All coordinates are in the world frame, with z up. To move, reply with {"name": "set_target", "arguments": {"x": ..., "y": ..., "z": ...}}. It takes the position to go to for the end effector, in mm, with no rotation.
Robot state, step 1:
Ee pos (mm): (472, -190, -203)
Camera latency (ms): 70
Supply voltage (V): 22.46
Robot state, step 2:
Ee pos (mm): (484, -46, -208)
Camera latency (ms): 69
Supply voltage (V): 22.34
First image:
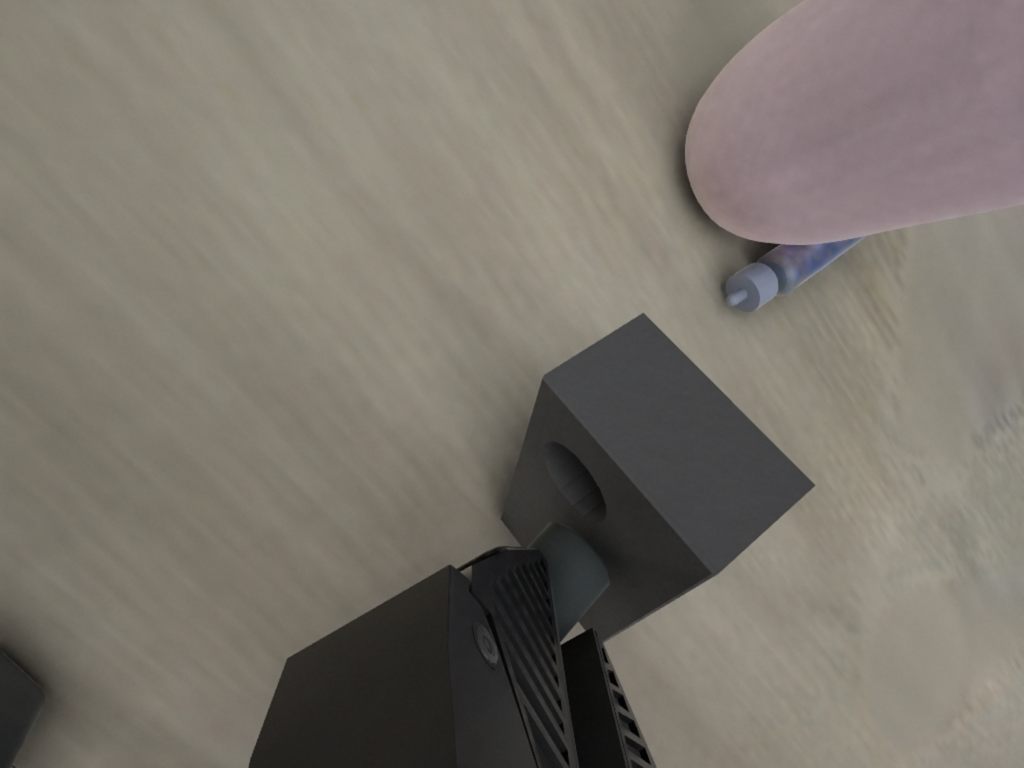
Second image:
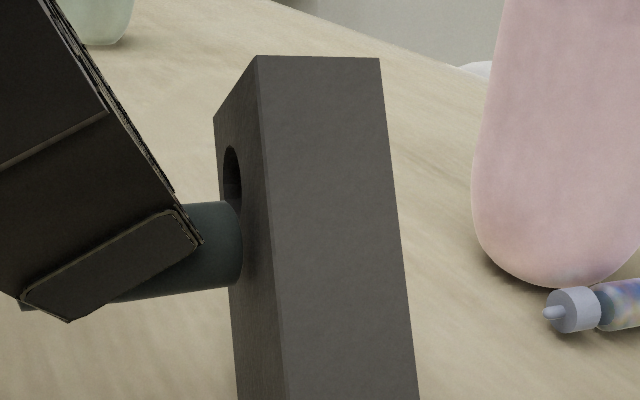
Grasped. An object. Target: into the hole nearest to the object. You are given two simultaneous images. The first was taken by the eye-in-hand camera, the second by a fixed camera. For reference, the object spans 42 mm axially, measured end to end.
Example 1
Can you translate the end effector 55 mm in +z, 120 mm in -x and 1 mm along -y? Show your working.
Now at (484, -46, -208)
Move by (-120, -1, 55)
x: 484 - 120 = 364
y: -46 - 1 = -47
z: -208 + 55 = -153
Final answer: {"name": "set_target", "arguments": {"x": 364, "y": -47, "z": -153}}

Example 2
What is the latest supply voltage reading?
22.34 V

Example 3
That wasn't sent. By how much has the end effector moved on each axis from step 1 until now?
(12, 144, -5)
